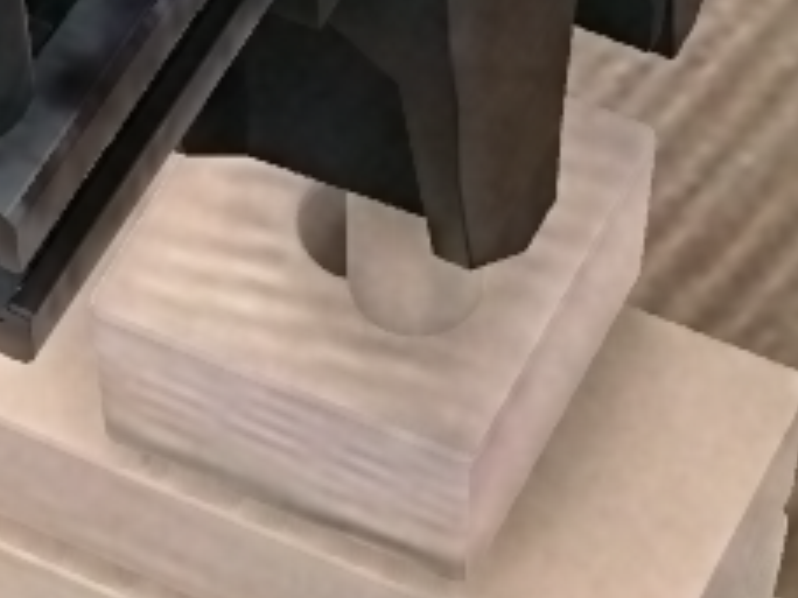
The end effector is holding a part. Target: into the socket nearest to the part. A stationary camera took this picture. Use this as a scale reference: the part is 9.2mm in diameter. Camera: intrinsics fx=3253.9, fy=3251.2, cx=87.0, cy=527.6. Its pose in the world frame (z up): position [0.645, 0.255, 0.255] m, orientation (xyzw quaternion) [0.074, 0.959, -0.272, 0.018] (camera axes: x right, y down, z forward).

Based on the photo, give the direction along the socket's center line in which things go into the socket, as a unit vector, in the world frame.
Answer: [0.00, 0.00, -1.00]
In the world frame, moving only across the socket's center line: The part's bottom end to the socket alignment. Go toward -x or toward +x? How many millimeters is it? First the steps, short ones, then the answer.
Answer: Move to the right ≈ -3.2 mm, along [-0.98, 0.19, 0.00]
Move further from the camera ≈ 5.4 mm, along [-0.19, -0.98, 0.00]
x: -3.2 × -0.98 + 5.4 × -0.19 = 2.1 mm
So: +x, 2.1 mm
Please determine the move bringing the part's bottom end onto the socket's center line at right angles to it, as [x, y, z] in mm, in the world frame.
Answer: [2.1, -5.9, 0.0]
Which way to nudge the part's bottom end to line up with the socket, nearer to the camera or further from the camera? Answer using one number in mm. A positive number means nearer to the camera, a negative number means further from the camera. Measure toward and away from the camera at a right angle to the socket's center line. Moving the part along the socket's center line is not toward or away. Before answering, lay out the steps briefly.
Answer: Lower end at [416, 282], socket at [369, 219]
Gap along the axis ≈ 0.3 mm
Pushed straight in, it lands at [416, 284]
Its miss has a component of 64.8 px nearer to the camera
Scale that way ≈ 12.07 px/mm
Offset = 64.8 / 12.07 = 5.4 mm
So: -5.4
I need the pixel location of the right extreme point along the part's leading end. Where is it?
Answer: [486, 282]
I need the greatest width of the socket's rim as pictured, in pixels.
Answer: 142 px
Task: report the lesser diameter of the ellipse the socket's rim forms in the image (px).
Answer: 114 px
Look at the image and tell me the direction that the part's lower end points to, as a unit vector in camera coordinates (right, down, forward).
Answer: [0.07, 0.51, 0.86]
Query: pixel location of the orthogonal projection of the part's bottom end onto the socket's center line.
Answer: [369, 217]
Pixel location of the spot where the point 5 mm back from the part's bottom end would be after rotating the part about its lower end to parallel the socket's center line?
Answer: [417, 237]
